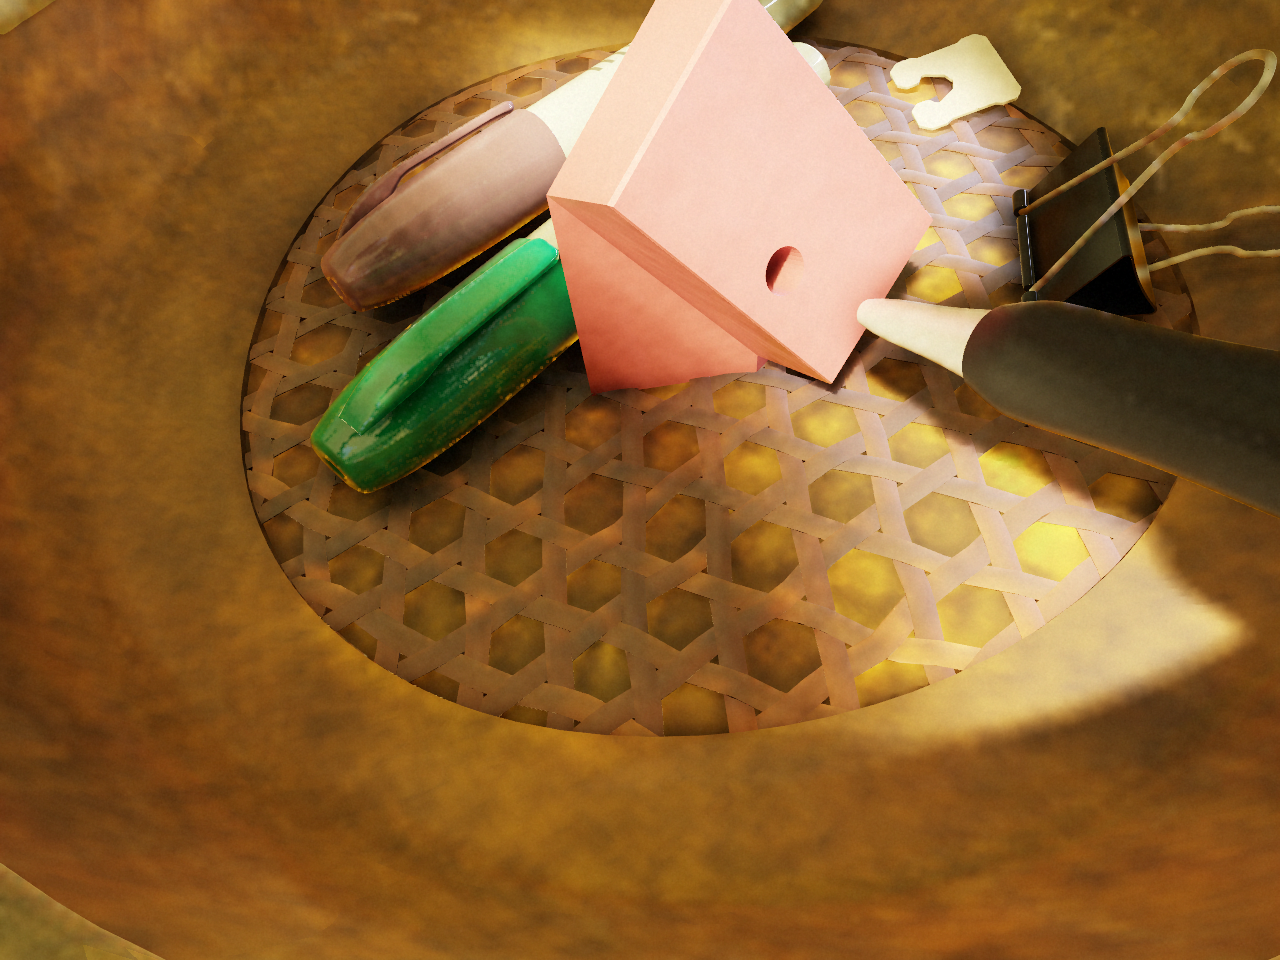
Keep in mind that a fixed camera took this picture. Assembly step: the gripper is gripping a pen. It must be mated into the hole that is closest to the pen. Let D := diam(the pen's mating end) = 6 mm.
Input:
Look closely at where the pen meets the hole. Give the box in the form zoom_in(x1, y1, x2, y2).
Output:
zoom_in(630, 0, 1200, 570)
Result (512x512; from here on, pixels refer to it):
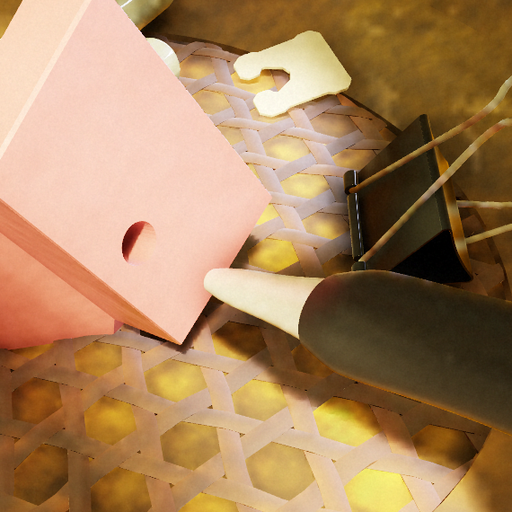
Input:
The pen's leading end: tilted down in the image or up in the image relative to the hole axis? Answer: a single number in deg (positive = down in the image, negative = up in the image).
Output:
-1
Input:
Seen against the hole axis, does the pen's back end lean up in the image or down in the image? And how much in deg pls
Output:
down, 1°
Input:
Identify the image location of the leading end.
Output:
(210, 279)
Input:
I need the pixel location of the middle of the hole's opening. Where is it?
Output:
(139, 243)
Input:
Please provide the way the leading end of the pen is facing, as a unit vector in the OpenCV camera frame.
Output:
[-0.46, -0.39, 0.80]
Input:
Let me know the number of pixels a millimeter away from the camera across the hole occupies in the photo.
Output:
5.0
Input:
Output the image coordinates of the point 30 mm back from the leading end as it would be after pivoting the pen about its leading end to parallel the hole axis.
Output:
(453, 343)
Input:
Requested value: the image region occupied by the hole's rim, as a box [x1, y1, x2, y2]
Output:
[121, 221, 156, 265]
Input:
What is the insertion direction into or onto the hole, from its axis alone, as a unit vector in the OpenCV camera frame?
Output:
[-0.48, -0.38, 0.79]
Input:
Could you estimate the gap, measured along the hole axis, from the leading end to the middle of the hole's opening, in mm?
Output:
19.7 mm
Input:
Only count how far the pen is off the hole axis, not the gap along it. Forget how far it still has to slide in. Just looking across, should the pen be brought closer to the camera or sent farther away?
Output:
farther away
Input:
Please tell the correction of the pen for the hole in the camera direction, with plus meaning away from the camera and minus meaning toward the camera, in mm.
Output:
+3.9 mm
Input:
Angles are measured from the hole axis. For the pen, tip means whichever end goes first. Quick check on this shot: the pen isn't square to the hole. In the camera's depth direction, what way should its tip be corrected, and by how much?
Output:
Toward the camera, 2°
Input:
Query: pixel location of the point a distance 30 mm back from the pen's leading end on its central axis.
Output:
(446, 348)
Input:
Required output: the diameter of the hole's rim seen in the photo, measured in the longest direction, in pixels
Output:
46 px
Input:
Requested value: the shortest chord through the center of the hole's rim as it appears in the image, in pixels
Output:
33 px
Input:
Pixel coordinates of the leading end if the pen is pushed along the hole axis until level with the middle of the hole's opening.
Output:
(115, 254)
